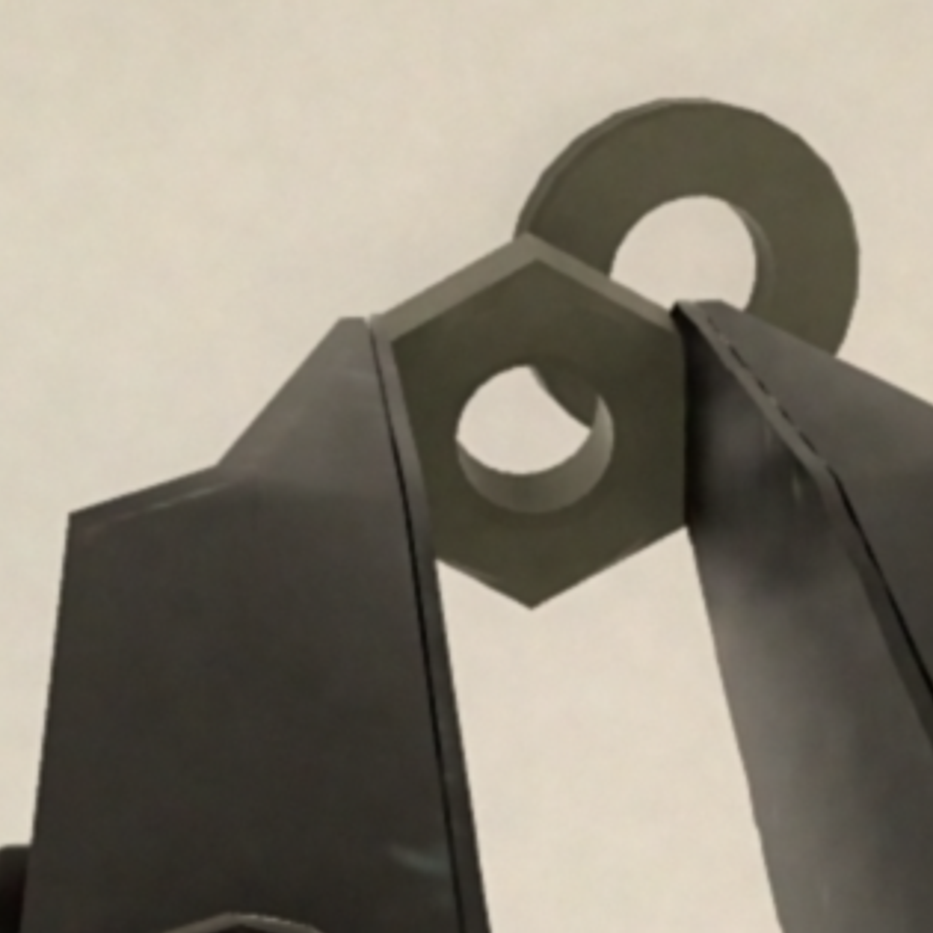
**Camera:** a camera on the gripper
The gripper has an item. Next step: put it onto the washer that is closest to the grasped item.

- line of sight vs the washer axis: 23°
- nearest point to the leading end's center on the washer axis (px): [751, 312]

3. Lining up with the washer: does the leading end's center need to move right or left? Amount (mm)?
11 mm right

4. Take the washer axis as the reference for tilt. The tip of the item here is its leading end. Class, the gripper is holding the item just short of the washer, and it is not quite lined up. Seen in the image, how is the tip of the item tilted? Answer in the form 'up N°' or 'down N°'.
up 4°

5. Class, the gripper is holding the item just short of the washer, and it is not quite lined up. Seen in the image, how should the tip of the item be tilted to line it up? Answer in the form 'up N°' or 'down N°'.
down 4°
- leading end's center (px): [521, 399]
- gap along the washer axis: 8 mm
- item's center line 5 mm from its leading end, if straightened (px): [555, 425]

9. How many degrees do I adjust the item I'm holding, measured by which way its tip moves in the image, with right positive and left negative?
-12°
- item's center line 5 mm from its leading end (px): [532, 432]
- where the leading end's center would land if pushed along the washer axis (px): [475, 364]

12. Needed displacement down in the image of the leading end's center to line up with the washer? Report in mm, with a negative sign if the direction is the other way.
-4

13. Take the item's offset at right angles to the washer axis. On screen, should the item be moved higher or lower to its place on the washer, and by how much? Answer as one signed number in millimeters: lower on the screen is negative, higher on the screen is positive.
+4 mm
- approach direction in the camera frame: [-0.16, -0.21, 0.97]
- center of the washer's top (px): [693, 282]
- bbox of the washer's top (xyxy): [519, 102, 863, 456]
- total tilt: 12°
